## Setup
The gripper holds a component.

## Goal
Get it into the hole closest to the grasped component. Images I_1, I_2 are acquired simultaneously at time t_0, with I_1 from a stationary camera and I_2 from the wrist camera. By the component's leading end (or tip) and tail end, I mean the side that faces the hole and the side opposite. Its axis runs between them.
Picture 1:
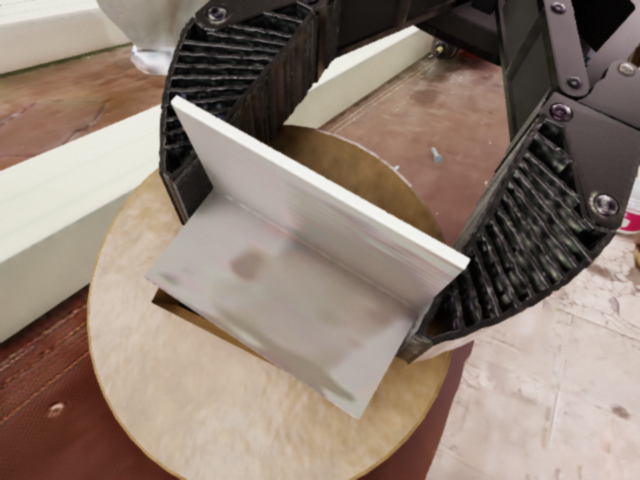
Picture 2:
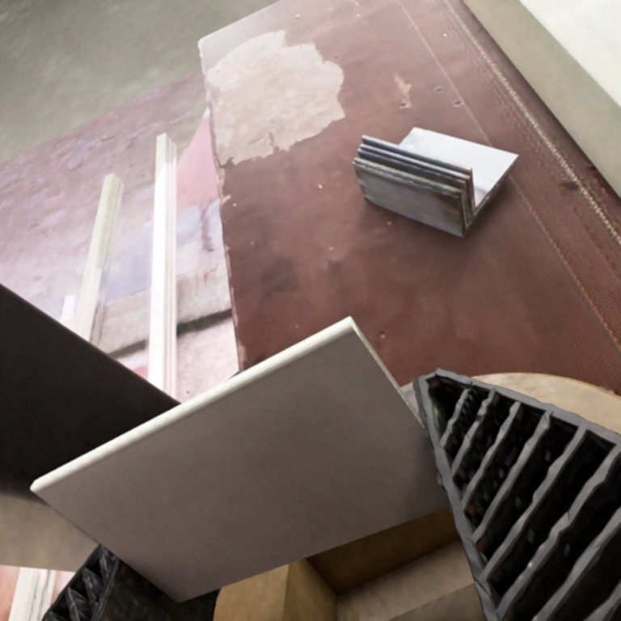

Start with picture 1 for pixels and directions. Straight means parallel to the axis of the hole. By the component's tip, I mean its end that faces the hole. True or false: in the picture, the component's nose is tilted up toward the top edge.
False
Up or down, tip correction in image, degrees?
Up 9°
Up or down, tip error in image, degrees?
Down 9°
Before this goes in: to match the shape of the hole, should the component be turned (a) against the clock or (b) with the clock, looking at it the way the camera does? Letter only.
a
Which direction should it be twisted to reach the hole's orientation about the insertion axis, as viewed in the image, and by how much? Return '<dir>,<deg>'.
counterclockwise,6
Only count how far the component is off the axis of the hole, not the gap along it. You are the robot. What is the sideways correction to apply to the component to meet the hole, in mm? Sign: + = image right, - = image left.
-7.6 mm
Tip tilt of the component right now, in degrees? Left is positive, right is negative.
+3°
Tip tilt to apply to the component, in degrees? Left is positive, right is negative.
-3°
